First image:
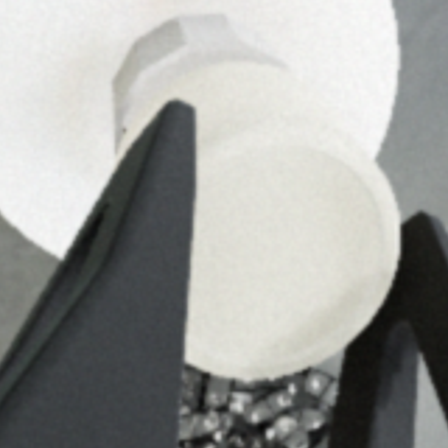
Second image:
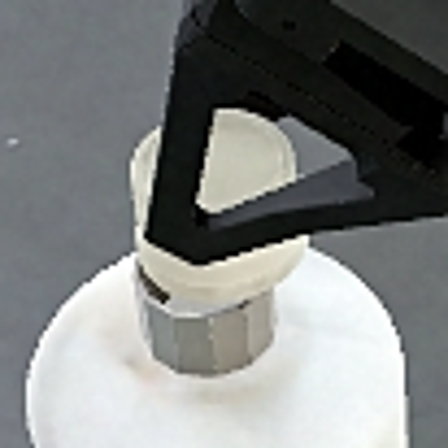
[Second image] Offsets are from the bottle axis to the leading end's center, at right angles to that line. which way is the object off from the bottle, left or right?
right
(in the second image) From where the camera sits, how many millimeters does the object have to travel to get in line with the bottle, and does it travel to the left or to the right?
5.8 mm, to the left
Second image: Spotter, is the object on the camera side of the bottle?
No
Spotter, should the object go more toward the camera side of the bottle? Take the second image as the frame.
Yes
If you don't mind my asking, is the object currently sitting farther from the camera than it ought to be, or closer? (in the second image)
farther
